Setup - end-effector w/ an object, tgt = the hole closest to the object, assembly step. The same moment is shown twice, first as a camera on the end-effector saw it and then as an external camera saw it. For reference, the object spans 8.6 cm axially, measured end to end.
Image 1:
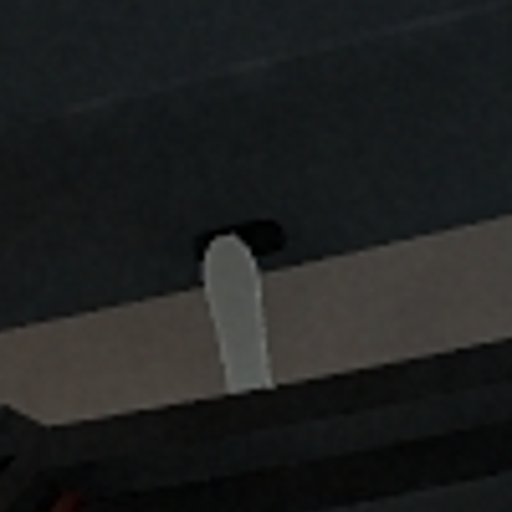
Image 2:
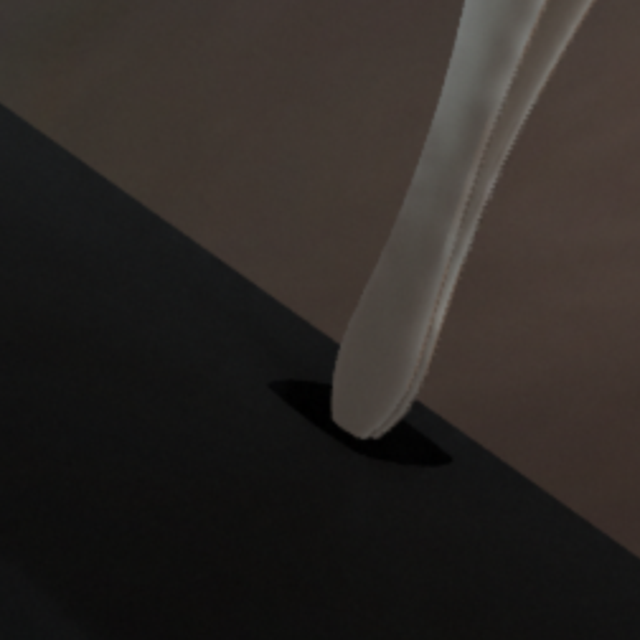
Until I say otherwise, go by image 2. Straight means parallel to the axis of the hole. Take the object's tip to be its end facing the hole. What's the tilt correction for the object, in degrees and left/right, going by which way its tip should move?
3.7° left

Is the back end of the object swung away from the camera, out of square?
No

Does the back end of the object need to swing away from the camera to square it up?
Yes

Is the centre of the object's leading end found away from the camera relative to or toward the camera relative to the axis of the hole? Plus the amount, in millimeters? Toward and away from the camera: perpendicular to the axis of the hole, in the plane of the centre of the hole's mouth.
toward, 2.3 mm

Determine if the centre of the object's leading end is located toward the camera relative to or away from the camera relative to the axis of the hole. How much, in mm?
toward, 2.3 mm

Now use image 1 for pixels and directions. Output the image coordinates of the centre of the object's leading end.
(224, 241)

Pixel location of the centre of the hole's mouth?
(238, 243)

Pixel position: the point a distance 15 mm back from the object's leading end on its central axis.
(245, 355)

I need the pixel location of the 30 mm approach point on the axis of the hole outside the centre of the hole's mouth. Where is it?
(279, 486)

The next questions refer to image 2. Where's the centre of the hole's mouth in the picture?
(361, 422)

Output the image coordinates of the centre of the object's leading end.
(356, 428)

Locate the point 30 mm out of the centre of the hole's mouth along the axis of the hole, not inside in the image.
(563, 3)

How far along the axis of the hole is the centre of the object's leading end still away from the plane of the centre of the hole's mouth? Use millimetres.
0.2 mm

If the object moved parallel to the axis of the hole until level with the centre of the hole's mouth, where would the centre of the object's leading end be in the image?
(354, 431)

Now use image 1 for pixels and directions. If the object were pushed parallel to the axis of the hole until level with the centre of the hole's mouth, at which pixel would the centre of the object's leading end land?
(224, 239)

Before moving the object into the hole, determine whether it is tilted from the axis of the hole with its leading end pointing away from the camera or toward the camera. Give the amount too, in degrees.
away, 4.3°

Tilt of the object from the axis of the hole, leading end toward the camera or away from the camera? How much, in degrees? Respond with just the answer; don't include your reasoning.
away, 4.3°
